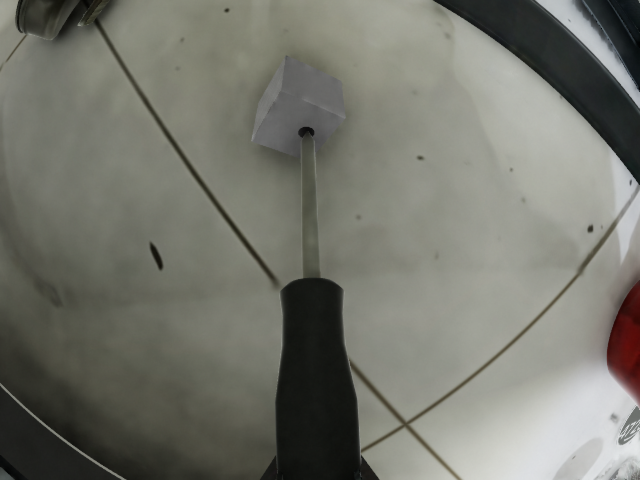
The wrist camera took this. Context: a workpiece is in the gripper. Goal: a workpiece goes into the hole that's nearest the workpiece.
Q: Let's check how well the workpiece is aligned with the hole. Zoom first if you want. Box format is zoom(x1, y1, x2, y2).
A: zoom(240, 80, 340, 180)
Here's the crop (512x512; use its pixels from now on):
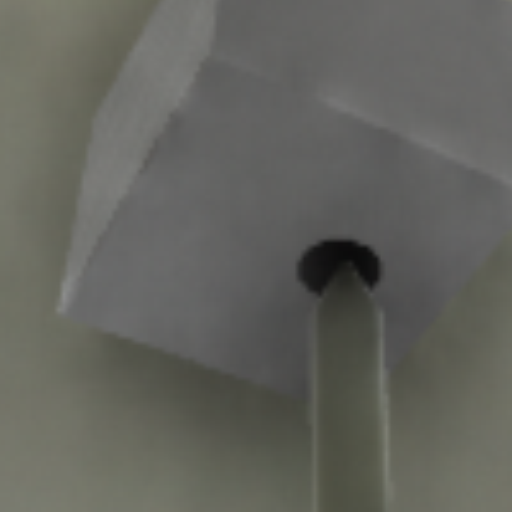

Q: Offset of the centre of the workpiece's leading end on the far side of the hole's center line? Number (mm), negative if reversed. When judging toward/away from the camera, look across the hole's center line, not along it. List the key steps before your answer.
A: Leading end at (345, 267), hole at (339, 269)
Gap along the axis ≈ 1.8 mm
Pushed straight in, it lands at (346, 251)
Its miss has a component of 18.4 px toward the camera
Scale that way ≈ 9.84 px/mm
Offset = 18.4 / 9.84 = 1.9 mm
=> -1.9

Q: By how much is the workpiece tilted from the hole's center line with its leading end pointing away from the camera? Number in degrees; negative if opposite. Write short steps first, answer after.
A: If it were straight, the workpiece would be seen about 42° from end-on
It's seen about 40° from end-on
Its rear end leans 42 - 40 = 2° toward the camera, so its leading end points away from the camera
=> 2
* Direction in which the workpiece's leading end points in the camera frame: [-0.04, -0.86, 0.51]
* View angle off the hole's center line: 42°
